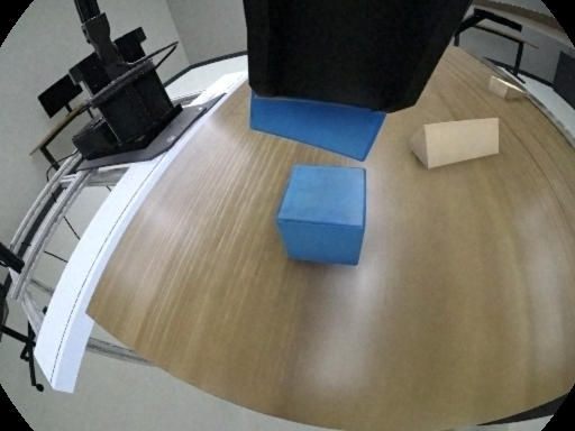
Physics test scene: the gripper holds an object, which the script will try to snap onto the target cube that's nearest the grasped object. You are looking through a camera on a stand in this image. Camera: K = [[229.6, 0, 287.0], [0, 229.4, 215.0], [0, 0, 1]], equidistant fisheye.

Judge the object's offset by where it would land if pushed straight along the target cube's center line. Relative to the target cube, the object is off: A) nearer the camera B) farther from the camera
A
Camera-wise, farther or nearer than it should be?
Nearer
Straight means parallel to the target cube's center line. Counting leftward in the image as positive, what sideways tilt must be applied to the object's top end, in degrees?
19°
